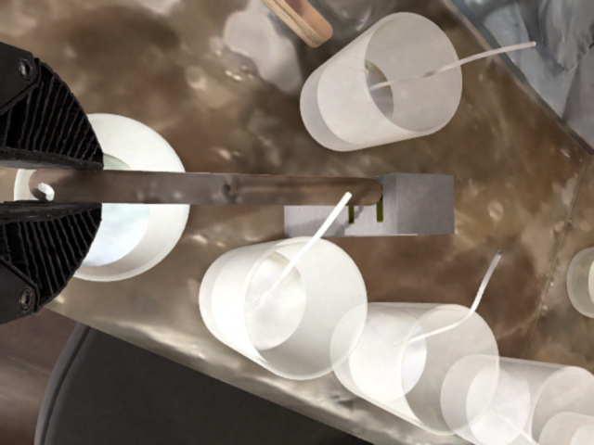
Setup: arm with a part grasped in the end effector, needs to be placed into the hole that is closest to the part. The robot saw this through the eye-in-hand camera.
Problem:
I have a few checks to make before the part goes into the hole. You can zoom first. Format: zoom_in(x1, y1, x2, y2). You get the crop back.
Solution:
zoom_in(260, 120, 390, 250)
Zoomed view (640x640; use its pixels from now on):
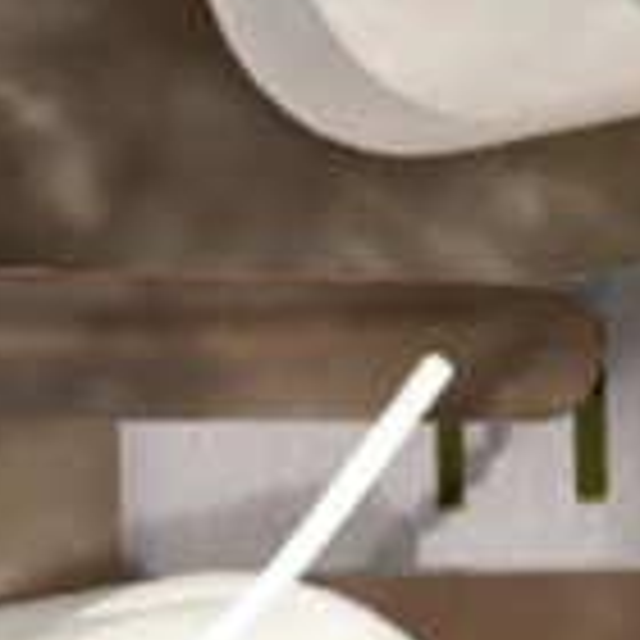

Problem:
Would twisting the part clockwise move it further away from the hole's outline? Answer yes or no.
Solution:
Yes

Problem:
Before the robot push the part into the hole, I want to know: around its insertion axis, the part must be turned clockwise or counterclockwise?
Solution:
Counterclockwise

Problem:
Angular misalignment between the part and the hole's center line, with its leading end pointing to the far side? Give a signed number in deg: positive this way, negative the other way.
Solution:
-4.2

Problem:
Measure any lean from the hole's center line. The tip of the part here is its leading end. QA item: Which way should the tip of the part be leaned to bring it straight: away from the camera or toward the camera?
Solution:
The tip should be leaned 4.2° away from the camera.

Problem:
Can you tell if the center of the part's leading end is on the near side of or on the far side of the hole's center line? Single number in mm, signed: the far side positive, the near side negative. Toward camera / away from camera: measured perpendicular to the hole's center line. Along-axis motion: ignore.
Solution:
-3.2

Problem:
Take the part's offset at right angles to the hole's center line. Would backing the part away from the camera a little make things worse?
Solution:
No

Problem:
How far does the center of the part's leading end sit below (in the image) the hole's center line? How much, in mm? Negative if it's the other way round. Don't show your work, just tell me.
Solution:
-4.6

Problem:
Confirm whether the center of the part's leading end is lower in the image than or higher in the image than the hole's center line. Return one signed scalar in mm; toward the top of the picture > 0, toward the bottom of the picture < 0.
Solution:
+4.6
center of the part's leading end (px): (598, 354)
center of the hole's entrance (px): (589, 411)
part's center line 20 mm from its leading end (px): (365, 349)
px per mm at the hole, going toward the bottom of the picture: 12.5
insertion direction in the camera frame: [0.90, 0.00, 0.43]
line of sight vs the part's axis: 60.7 deg
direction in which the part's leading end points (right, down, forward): [0.93, 0.00, 0.36]
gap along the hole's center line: 1.4 mm
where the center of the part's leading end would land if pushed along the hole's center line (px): (614, 354)
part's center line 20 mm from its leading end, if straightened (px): (374, 347)
